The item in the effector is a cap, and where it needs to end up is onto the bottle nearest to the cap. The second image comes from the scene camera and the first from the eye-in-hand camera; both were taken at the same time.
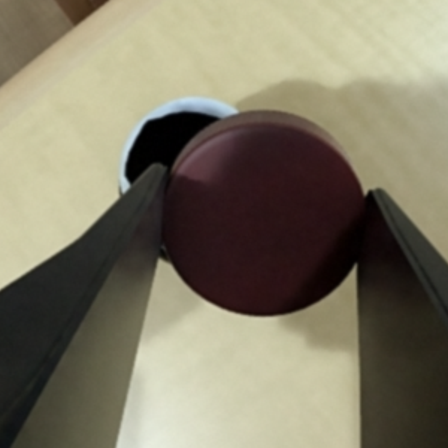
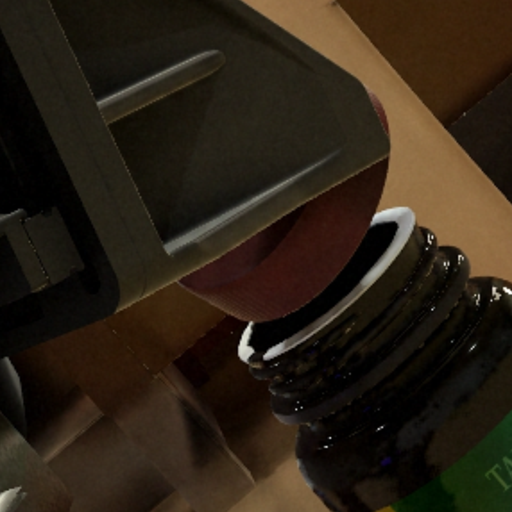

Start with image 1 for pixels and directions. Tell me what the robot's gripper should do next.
Tilt the cap's tail end 27° toward the top of the picture, pivoting on its bottom. Move the cap 17 mm to the left and 12 mm toward the top of the picture. Then guide it straight on.
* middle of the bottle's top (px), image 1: [192, 169]
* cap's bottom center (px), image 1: [263, 206]
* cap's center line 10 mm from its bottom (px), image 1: [263, 224]
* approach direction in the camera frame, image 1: [0.06, 0.26, 0.96]
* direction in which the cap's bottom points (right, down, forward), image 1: [0.05, -0.21, 0.98]
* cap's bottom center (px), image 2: [298, 200]
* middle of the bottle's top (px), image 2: [324, 282]
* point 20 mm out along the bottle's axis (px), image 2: [243, 190]
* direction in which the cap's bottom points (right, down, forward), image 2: [0.73, 0.39, 0.56]
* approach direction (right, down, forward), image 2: [0.64, 0.73, 0.25]
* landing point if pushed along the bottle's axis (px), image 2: [371, 284]
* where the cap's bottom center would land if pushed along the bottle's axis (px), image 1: [263, 216]
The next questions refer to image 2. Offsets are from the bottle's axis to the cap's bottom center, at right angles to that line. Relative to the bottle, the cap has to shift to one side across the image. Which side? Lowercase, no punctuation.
left
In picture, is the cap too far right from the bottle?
Yes
